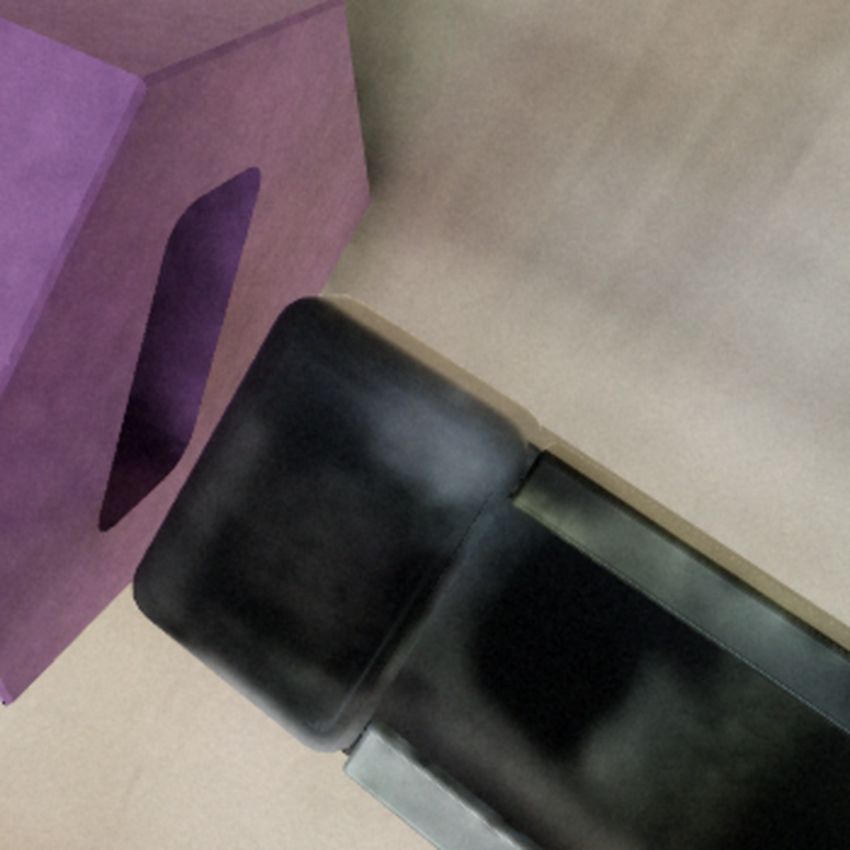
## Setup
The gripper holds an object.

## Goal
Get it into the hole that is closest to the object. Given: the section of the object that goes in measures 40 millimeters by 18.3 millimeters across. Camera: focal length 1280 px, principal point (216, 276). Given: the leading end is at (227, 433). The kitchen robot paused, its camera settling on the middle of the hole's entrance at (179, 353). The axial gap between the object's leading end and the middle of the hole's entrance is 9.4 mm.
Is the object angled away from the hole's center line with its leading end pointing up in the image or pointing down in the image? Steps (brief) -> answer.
Leading end at (227, 433)
50 mm back along its center line: (631, 727)
If it were straight, that would be at (666, 663)
The difference has a component of 72.8 px down in the image
At about 10.4 px/mm, that's 72.8 / 10.4 = 7.0 mm
Its back end leans asin(7.0 / 50) = 8° that way, so its leading end points up in the image
Final answer: Up
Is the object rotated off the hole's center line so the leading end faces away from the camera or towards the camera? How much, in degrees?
Away, 1 degree
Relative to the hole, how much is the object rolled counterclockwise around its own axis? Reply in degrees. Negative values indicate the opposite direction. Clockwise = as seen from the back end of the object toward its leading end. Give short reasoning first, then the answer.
Across its leading end, its midline runs from (148, 570) to (311, 288)
Matched to the hole, that would run from (176, 551) to (284, 298)
So it's rolled about 19° clockwise
Final answer: -19
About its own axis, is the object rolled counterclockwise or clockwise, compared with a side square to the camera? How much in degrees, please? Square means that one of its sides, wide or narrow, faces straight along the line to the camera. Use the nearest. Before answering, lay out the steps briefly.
Across its leading end, its midline runs from (148, 570) to (311, 288)
Square to the camera, that would run from (126, 574) to (325, 295)
So it's rolled about 20° counterclockwise
Final answer: Counterclockwise, 20 degrees
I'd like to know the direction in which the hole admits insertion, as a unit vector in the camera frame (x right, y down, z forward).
[-0.85, -0.41, 0.32]
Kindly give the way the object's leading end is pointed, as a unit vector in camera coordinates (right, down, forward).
[-0.78, -0.52, 0.35]
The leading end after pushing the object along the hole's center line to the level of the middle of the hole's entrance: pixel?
(155, 395)
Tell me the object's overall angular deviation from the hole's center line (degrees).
8 degrees
